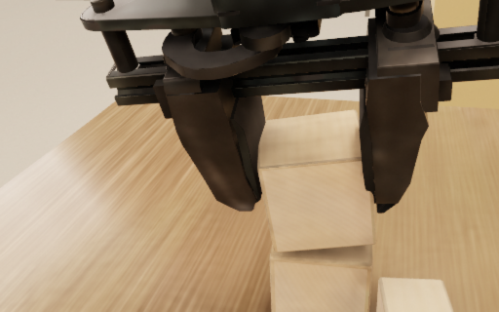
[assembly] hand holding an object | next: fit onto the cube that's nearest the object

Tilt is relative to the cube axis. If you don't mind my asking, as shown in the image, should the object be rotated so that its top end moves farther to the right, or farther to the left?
Its top end should move 6° farther to the right.
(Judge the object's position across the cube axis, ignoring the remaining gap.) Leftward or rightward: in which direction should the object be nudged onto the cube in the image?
Rightward
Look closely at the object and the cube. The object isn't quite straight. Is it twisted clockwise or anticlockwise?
anticlockwise
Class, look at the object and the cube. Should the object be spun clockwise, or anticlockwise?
clockwise
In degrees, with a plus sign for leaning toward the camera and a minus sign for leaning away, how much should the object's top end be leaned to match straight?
-4°
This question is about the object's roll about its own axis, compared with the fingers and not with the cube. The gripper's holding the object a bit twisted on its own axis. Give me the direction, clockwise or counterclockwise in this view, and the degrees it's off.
Counterclockwise, 9°
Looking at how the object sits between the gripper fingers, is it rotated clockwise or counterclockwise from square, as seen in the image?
Counterclockwise
